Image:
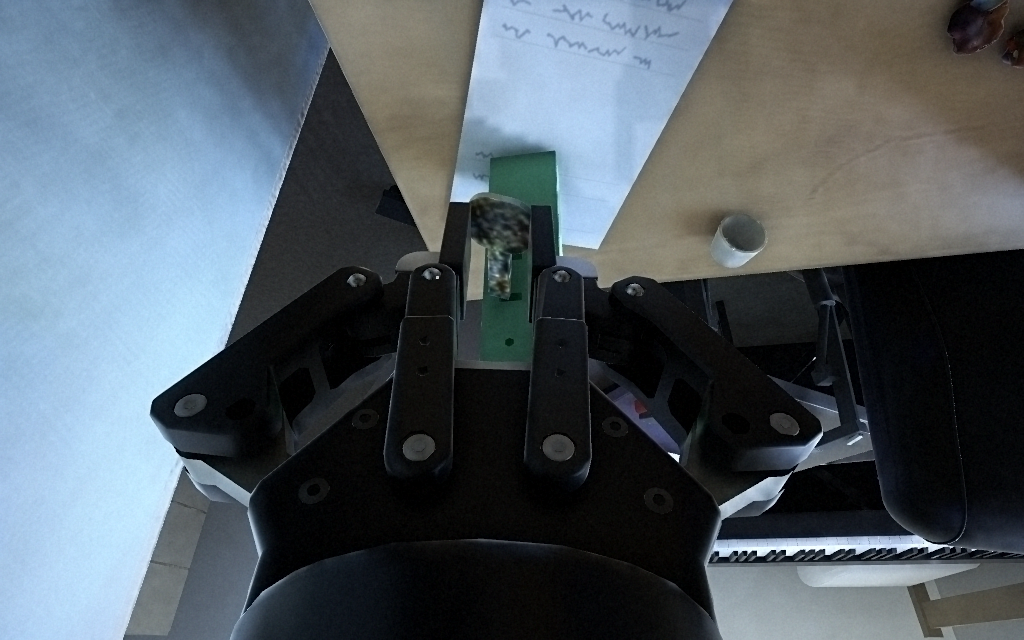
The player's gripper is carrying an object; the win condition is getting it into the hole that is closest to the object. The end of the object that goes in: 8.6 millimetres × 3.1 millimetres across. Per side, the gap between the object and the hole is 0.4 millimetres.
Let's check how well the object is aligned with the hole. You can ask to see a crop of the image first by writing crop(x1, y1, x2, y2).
crop(440, 220, 540, 320)
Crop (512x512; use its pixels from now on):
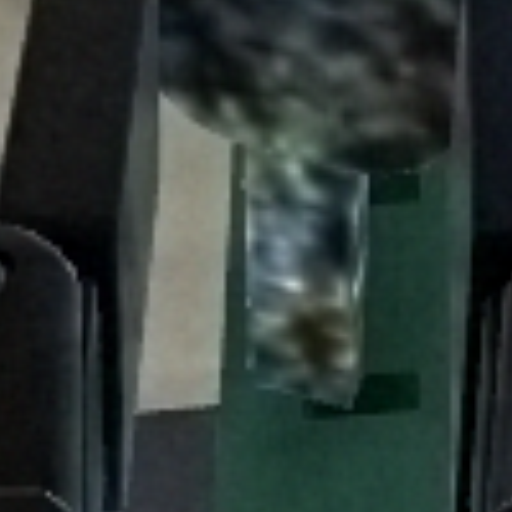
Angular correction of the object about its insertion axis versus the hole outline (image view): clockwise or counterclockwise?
counterclockwise
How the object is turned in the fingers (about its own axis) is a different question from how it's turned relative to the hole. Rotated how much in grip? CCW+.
-14°
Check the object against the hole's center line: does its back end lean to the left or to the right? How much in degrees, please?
11 degrees right
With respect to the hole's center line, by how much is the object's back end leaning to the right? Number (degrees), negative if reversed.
11
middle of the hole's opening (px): x=359, y=395
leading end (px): x=305, y=382
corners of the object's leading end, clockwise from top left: x=259, y=354, x=361, y=379, x=351, y=410, x=248, y=384
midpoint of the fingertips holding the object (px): x=305, y=50
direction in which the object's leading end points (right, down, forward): [-0.03, 0.54, 0.84]
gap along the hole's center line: 2.7 mm
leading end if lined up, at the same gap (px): x=354, y=376
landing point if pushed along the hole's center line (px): x=311, y=401
